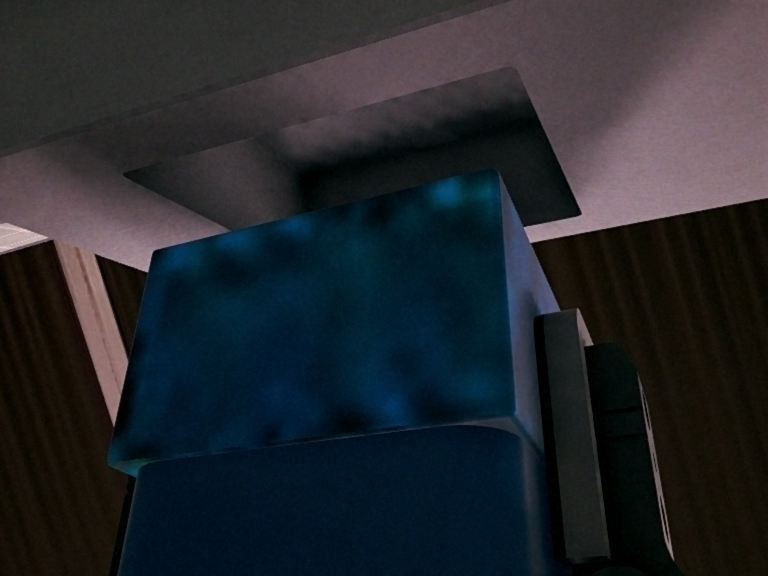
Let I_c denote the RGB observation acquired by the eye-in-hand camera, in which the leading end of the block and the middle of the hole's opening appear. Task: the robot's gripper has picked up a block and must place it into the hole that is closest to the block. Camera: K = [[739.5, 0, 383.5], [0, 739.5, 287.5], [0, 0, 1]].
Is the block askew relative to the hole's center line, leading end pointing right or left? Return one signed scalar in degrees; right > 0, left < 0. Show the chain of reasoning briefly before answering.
Leading end at [383, 301]
30 mm back along its center line: [379, 451]
If it were straight, that would be at [395, 459]
The difference has a component of 14.8 px left
At about 5.58 px/mm, that's 14.8 / 5.58 = 2.7 mm
Its rear end leans asin(2.7 / 30) = 5° that way, so its leading end points right
Answer: 5
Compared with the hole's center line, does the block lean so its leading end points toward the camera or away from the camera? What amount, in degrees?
Away, 16°
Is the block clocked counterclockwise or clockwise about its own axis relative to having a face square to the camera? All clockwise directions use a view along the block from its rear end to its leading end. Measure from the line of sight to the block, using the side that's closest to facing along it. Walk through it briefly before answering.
Across its leading end, its midline runs from [245, 328] to [543, 271]
Square to the camera, that would run from [221, 297] to [544, 306]
So it's rolled about 24° counterclockwise
Answer: Counterclockwise
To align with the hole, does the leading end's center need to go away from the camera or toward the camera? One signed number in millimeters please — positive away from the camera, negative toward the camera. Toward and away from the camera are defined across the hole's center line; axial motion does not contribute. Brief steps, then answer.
Leading end at [383, 301], hole at [381, 197]
Gap along the axis ≈ 16.2 mm
Pushed straight in, it lands at [377, 223]
Its miss has a component of 25.9 px away from the camera
Scale that way ≈ 1.89 px/mm
Offset = 25.9 / 1.89 = 13.7 mm
Answer: -13.7
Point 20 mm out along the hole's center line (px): [389, 303]
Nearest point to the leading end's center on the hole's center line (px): [387, 282]
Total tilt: 16°
